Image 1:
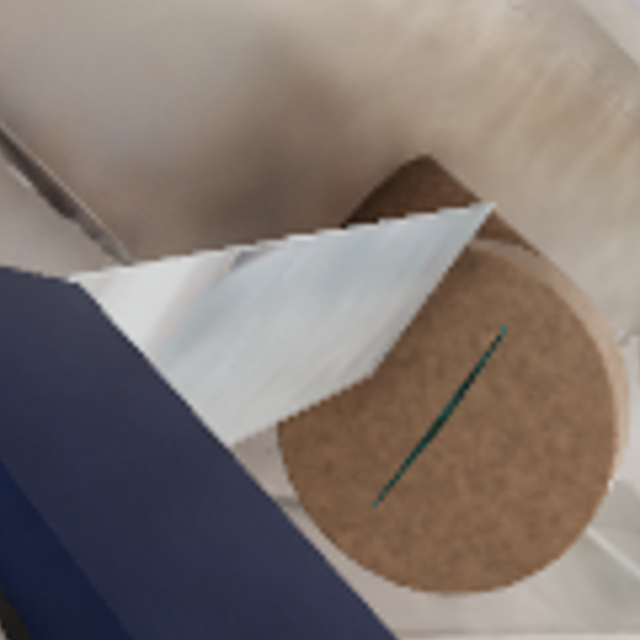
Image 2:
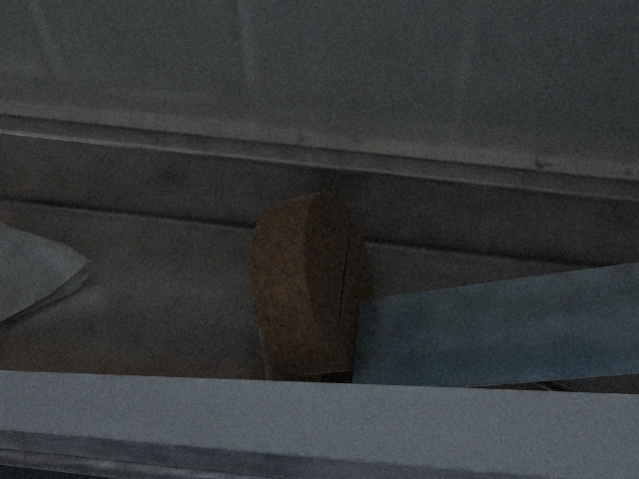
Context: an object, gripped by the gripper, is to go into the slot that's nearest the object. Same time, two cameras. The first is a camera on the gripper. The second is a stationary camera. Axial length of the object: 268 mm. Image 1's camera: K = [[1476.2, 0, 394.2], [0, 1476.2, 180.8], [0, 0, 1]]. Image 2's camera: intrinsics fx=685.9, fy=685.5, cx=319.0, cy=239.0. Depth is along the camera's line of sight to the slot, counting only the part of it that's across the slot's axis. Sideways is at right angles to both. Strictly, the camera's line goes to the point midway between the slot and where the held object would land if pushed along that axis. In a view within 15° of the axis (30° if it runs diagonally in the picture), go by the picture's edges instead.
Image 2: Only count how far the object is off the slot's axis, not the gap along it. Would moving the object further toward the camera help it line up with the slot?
Yes
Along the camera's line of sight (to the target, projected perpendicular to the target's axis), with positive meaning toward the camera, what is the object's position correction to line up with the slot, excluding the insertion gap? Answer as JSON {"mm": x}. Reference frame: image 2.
{"mm": 2.1}
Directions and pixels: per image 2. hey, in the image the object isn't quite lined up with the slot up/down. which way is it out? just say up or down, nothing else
down
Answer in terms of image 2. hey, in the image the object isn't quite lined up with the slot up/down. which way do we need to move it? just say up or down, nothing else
up
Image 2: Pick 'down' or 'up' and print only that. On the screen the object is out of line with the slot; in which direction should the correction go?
up
